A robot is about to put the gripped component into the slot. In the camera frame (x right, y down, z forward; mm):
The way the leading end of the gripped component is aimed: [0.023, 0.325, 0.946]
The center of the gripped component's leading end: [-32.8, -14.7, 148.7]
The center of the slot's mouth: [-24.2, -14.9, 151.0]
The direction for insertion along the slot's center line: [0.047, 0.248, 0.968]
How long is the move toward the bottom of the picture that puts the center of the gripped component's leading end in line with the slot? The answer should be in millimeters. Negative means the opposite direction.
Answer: -1

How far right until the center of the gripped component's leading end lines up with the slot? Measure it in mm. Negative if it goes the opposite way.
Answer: 9

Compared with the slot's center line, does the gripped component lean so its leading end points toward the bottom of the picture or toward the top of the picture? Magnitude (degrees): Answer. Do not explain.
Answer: Down, 5°

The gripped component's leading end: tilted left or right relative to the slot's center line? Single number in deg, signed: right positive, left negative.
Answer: -1
